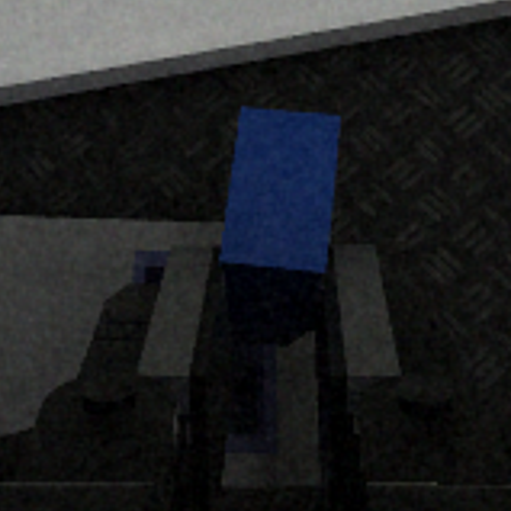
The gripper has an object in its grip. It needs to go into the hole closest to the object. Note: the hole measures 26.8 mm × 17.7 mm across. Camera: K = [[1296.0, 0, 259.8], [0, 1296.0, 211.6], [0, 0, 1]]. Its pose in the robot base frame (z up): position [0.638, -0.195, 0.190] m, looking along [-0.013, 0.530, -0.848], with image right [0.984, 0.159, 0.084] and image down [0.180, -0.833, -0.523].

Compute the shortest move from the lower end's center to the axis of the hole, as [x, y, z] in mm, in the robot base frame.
[-9.3, -1.2, 0.0]

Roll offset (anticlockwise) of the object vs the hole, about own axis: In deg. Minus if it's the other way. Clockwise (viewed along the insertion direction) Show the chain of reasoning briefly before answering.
Across its lower end, its midline runs from [250, 284] to [309, 290]
Matched to the hole, that would run from [250, 288] to [309, 287]
So it's rolled about 7° clockwise
=> -7

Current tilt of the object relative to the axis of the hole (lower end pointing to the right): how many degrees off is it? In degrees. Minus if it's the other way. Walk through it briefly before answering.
Lower end at [280, 287]
20 mm back along its center line: [280, 216]
If it were straight, that would be at [296, 209]
The difference has a component of 14.2 px to the left
At about 8.28 px/mm, that's 14.2 / 8.28 = 1.7 mm
Its top leans asin(1.7 / 20) = 5° that way, so its lower end points to the right
=> 5

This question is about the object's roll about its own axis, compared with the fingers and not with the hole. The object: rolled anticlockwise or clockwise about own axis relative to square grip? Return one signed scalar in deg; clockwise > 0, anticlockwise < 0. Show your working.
Across its lower end, its midline runs from [250, 284] to [309, 290]
Square in the fingers, that would run from [250, 287] to [309, 288]
So it's rolled about 6° clockwise
=> 6

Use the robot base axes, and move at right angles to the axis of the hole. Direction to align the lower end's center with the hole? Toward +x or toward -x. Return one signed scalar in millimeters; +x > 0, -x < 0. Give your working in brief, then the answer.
Move to the right ≈ -9.3 mm, along [1.00, 0.03, 0.00]
Move away from the viewer ≈ -1.0 mm, along [-0.03, 1.00, 0.00]
x: -9.3 × 1.0 + -1.0 × -0.03 = -9.3 mm
=> -9.3

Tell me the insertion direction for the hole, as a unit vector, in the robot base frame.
[0.00, 0.00, -1.00]

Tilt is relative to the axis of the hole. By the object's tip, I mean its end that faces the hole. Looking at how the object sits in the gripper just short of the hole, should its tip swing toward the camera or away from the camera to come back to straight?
Its tip should swing 4° toward the camera.

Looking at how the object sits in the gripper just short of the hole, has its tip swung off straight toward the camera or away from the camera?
Its tip has swung 4° away from the camera.

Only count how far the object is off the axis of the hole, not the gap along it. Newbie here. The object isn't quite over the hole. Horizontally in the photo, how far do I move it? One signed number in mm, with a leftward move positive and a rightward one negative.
+9.3 mm

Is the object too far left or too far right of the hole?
right

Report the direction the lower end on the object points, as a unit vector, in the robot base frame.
[0.08, 0.06, -0.99]

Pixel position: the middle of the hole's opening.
[203, 347]

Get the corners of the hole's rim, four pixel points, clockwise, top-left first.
[145, 266], [262, 269], [264, 434], [139, 432]

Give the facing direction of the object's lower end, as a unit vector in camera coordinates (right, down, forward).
[0.01, 0.48, 0.88]

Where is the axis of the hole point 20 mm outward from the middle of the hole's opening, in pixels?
[210, 283]

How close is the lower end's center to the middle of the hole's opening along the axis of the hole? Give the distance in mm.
20.0 mm

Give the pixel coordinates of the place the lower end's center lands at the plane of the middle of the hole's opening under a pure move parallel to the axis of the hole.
[267, 351]
